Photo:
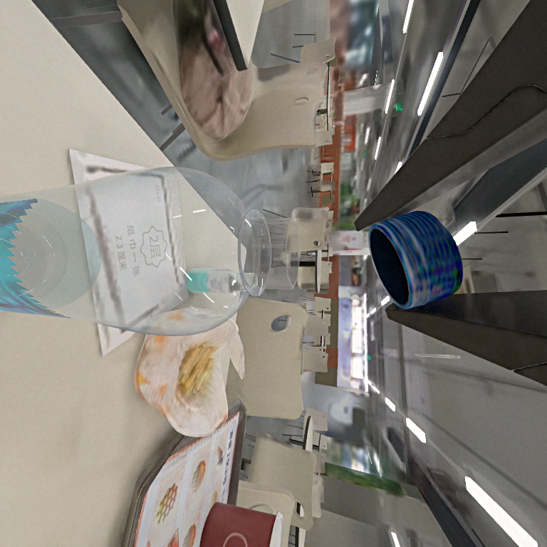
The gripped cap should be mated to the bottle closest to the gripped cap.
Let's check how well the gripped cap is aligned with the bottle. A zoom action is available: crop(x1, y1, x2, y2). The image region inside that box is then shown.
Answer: crop(220, 180, 460, 420)
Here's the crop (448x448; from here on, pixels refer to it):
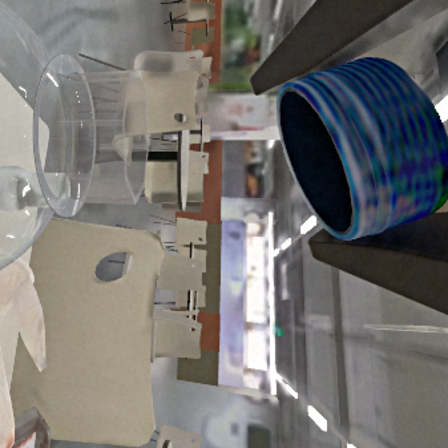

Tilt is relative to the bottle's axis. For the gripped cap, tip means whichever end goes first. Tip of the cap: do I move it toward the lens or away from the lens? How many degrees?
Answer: Away from the lens, 6°

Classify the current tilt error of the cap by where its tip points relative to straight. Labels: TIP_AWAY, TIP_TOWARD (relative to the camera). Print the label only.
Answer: TIP_TOWARD

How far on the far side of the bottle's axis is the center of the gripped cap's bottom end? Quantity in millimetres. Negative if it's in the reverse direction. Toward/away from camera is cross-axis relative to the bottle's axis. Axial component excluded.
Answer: 7.0

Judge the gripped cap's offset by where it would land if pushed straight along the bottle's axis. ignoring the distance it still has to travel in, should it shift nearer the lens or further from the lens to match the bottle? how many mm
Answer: nearer the lens, 7.0 mm

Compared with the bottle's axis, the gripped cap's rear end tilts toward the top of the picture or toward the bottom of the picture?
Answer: Up

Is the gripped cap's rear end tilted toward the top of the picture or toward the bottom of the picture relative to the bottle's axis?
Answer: Up

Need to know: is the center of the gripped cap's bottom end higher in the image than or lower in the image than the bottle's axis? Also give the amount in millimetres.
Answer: 4.9 mm lower

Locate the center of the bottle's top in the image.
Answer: [137, 136]

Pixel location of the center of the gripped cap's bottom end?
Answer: [309, 161]

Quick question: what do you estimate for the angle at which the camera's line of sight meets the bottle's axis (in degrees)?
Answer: 79

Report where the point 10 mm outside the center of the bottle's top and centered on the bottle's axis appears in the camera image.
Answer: [188, 136]

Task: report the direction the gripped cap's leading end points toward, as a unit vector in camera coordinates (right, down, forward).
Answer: [-0.93, 0.32, 0.19]

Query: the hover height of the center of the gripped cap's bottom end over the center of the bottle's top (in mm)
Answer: 33.0

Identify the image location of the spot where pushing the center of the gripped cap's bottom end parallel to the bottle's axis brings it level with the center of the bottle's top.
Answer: [143, 160]

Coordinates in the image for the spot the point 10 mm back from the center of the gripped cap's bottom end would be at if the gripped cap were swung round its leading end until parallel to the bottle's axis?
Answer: [367, 162]
